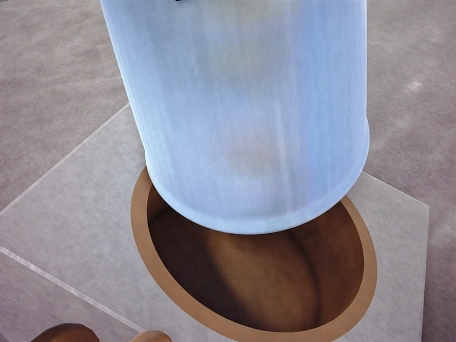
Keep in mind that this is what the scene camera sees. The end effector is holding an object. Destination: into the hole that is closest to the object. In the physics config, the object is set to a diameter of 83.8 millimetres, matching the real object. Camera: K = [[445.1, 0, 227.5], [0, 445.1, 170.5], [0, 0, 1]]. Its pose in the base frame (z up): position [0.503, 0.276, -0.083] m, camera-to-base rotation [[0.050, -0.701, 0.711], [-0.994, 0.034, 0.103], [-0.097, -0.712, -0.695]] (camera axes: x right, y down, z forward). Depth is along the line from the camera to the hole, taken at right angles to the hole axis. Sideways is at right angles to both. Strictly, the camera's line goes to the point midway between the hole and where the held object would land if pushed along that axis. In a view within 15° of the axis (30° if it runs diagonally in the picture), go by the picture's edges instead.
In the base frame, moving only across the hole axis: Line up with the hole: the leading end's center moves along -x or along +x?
-x

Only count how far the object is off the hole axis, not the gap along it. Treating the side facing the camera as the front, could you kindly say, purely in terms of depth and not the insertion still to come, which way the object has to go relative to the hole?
Toward the front

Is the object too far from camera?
Yes

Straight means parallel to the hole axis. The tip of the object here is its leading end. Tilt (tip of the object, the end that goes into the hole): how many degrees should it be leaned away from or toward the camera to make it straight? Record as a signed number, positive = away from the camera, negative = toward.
-21°

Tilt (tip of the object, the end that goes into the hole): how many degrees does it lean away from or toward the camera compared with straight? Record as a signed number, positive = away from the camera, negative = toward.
21°

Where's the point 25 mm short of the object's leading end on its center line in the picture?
x=246, y=87

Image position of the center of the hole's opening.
x=260, y=221

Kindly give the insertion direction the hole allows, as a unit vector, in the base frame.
[-0.01, 0.39, -0.92]

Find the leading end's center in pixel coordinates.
x=253, y=134

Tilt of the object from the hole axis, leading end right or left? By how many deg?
Right, 19 degrees

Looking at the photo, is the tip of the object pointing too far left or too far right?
It's pointing too far right.

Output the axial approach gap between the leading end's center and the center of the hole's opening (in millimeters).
20.9 mm

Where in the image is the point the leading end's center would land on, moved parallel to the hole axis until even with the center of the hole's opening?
x=236, y=171

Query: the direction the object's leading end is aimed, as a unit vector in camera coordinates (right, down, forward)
[0.14, 0.55, 0.83]

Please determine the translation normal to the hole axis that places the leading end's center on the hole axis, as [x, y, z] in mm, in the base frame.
[-23.7, -9.6, -4.0]

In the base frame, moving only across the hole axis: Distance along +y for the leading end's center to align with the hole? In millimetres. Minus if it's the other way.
-9.6
